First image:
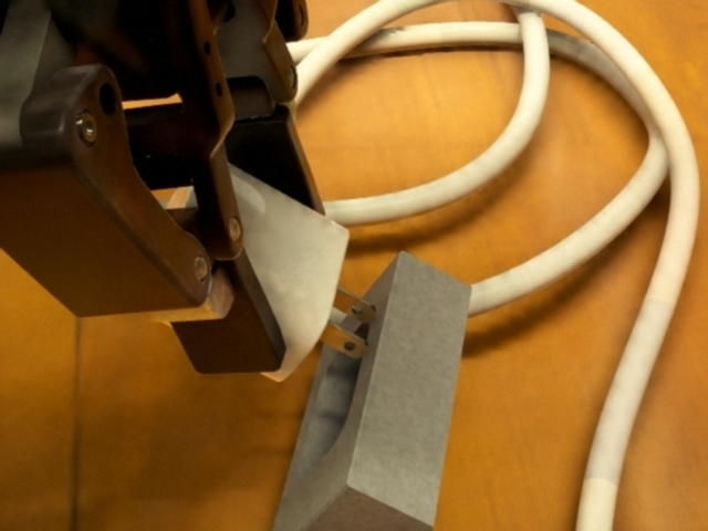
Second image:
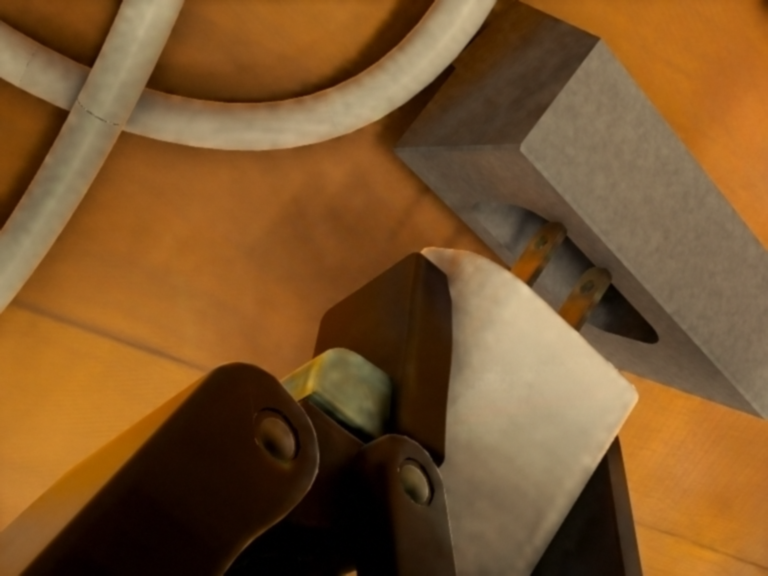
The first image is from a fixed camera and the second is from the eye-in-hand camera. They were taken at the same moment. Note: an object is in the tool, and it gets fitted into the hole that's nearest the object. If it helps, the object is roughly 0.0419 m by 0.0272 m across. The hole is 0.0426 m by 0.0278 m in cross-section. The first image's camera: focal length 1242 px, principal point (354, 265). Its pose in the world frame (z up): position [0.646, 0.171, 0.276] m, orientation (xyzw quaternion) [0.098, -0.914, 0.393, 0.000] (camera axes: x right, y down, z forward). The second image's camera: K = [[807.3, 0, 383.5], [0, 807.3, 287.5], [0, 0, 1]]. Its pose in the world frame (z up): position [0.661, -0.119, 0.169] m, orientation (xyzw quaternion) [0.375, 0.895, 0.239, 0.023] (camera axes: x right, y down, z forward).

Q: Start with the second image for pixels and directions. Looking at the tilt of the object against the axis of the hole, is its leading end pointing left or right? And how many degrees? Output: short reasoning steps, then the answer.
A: Leading end at (580, 247)
30 mm back along its center line: (485, 391)
If it were straight, that would be at (478, 387)
The difference has a component of 7.2 px right
At about 6.14 px/mm, that's 7.2 / 6.14 = 1.2 mm
Its back end leans asin(1.2 / 30) = 2° that way, so its leading end points left
Answer: 2 deg left
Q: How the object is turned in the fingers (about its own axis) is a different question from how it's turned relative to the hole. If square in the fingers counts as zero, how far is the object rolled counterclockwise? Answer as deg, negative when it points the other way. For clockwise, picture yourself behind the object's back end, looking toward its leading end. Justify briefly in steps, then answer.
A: Across its leading end, its midline runs from (555, 221) to (604, 272)
Square in the fingers, that would run from (555, 221) to (604, 271)
So it's rolled about 2° counterclockwise
Answer: 2
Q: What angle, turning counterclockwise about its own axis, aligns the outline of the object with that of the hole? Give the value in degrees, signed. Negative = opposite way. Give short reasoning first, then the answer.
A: Across its leading end, its midline runs from (555, 221) to (604, 272)
Matched to the hole, that would run from (555, 221) to (604, 271)
So it's rolled about 1° counterclockwise
Answer: -1
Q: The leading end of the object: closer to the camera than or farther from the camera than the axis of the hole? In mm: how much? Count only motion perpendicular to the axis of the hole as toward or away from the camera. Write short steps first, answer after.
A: The second image: leading end at (580, 247), hole at (564, 274)
The first image: leading end at (369, 334), hole at (334, 397)
Let g be the gap along the axis, d the offset away from the second image's camera, and s the offset to the right in the second image
s ≈ -0.5 mm
In the second image it looks -5.3 mm out along the axis: 0.96 g + 0.3 d = -5.3
In the first image it looks -18.2 mm across the axis (down is positive): 0.97 d + 0.25 s = -18.2
Solving: g = 0.3 mm, d = -18.6 mm
Answer: 18.6 mm closer
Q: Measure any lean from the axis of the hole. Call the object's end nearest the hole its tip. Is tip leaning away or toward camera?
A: away
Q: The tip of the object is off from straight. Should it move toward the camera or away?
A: toward
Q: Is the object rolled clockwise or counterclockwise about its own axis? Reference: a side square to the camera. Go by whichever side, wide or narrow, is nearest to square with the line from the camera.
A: clockwise
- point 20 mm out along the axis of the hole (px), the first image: (264, 363)
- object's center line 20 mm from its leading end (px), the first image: (300, 297)
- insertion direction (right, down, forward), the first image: [0.87, 0.45, 0.21]
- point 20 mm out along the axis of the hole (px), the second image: (504, 356)
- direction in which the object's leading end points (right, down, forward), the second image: [0.57, -0.80, 0.19]
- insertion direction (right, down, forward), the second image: [0.60, -0.78, 0.16]
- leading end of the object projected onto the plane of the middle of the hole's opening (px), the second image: (581, 246)
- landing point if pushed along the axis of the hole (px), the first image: (369, 334)
